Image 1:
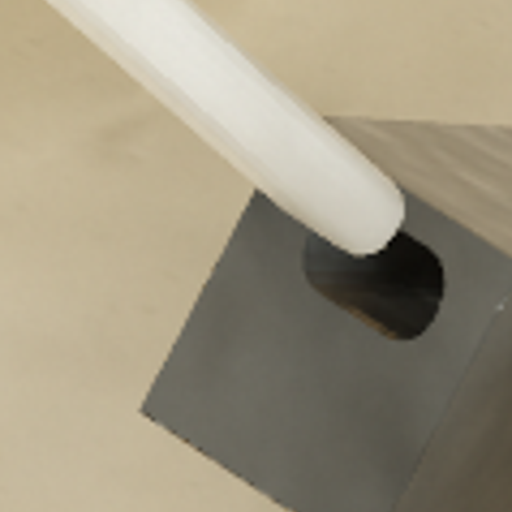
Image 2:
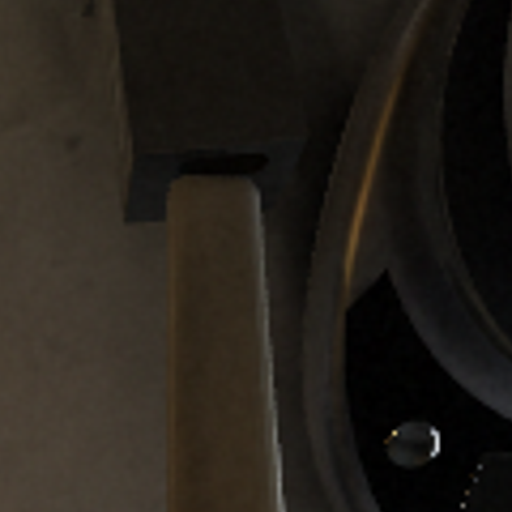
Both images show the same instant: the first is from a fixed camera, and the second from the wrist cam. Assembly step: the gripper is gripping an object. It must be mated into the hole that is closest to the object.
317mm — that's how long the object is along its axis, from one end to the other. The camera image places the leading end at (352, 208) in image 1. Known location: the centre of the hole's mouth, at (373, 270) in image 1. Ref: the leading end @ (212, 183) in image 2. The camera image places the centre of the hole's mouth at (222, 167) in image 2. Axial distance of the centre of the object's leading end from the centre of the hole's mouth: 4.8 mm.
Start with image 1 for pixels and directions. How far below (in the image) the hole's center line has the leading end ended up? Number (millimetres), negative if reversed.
-6.1
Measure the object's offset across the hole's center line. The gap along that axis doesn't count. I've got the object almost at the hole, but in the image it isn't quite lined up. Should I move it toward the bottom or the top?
bottom
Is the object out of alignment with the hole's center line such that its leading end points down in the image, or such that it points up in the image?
down
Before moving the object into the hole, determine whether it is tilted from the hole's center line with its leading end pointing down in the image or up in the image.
down
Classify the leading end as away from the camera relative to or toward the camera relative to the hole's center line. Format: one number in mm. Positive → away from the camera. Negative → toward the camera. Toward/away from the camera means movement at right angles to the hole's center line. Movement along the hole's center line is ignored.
0.3
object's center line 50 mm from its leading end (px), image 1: (131, 22)
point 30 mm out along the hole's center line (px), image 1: (237, 266)
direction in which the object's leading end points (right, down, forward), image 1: [0.40, 0.34, 0.85]
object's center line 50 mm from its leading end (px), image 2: (223, 464)
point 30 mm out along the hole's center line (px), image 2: (254, 334)
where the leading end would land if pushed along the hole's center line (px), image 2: (207, 156)
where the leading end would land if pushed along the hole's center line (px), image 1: (373, 209)
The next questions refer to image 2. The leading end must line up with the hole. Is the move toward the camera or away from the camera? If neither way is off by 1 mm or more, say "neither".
away
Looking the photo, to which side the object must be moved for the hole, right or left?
Right
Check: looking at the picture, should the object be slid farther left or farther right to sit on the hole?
Farther right
